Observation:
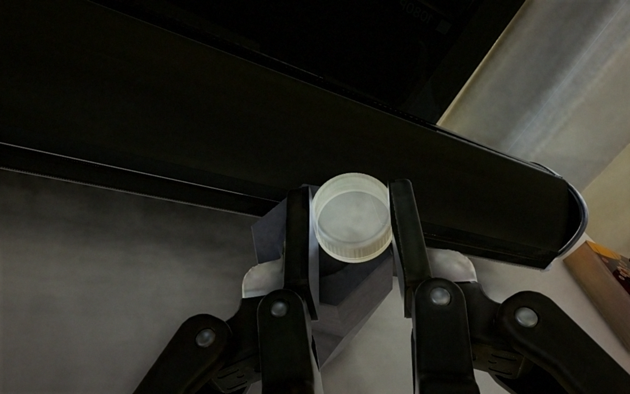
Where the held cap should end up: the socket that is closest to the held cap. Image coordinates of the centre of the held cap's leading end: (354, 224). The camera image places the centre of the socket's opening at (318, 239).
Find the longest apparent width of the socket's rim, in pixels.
82

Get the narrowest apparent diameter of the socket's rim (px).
70

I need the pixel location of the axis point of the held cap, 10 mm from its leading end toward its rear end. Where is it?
(352, 212)

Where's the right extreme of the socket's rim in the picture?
(359, 231)

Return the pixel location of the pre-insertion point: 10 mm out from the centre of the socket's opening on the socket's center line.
(314, 223)

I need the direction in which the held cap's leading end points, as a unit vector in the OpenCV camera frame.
[0.13, 0.44, 0.89]

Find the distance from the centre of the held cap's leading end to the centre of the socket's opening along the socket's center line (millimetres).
5.9

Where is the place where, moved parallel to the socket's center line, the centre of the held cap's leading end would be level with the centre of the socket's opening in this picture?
(355, 233)

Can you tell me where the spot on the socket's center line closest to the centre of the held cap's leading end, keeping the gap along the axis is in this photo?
(316, 230)

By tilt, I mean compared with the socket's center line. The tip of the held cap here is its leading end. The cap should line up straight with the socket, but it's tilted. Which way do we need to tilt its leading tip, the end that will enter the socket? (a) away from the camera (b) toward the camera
b

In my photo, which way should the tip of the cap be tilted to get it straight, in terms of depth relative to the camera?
Toward the camera
